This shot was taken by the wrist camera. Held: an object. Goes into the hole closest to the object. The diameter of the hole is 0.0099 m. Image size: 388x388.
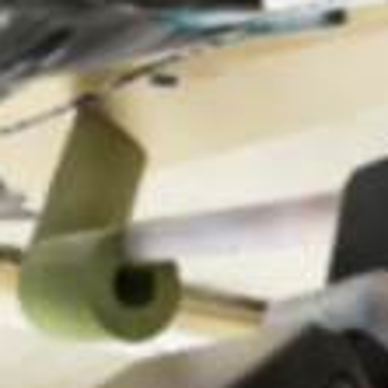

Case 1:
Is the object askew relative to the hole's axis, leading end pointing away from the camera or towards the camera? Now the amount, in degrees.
towards, 1°
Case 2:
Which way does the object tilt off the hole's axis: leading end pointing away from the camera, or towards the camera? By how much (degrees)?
towards, 1°
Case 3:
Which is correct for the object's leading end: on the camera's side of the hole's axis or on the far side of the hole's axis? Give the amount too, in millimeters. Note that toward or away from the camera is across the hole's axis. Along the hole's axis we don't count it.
far side, 1.4 mm
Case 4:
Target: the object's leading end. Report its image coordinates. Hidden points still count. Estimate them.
(139, 241)
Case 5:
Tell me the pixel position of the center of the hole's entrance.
(134, 285)
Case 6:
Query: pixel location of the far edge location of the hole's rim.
(155, 283)
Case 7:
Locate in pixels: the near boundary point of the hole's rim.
(113, 287)
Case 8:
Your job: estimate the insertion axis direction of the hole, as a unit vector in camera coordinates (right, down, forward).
[-0.65, 0.30, 0.69]
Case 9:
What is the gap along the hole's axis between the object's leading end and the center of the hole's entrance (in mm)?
1.0 mm
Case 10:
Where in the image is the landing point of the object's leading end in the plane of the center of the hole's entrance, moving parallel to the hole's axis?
(136, 241)
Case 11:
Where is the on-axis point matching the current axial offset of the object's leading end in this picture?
(137, 285)
